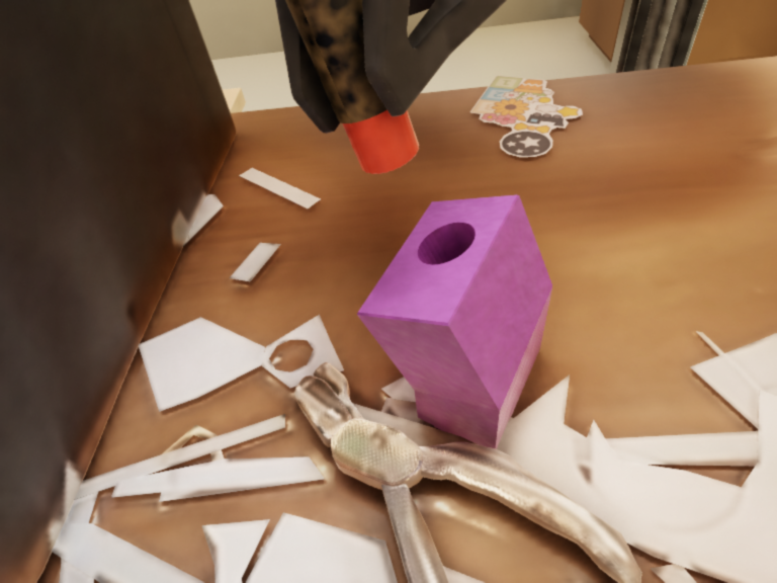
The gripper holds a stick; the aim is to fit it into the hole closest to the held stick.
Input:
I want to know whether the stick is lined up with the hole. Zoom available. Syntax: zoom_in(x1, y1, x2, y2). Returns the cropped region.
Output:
zoom_in(220, 20, 570, 370)
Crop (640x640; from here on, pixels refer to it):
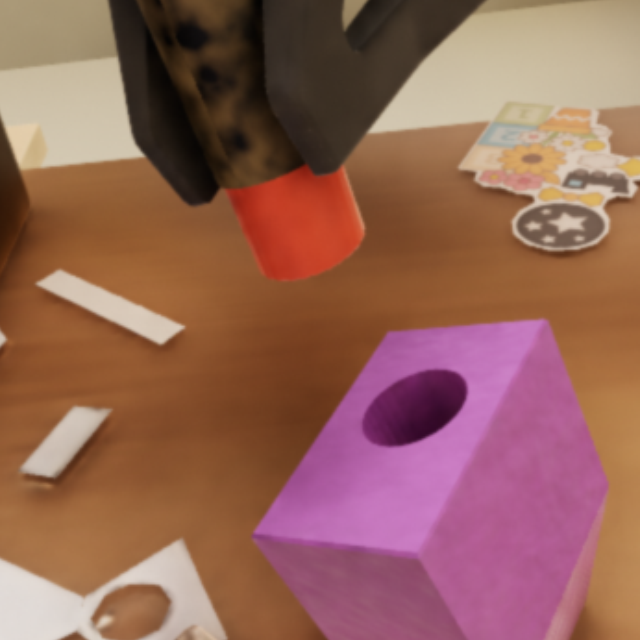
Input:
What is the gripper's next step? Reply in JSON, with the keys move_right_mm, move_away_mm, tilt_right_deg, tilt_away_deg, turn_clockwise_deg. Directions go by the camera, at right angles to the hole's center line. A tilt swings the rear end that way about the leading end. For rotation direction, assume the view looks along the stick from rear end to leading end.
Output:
{"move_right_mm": 2.6, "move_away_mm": -4.4, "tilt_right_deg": -7, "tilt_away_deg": 0, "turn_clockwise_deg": 0}
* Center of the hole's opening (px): (413, 406)
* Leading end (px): (313, 253)
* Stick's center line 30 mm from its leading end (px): (233, 48)
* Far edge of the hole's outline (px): (399, 380)
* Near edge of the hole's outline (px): (429, 436)
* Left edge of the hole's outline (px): (363, 433)
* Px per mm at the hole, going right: 6.1
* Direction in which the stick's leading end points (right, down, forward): [0.35, 0.73, 0.59]
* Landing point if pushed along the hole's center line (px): (392, 401)
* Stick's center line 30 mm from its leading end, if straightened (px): (209, 60)
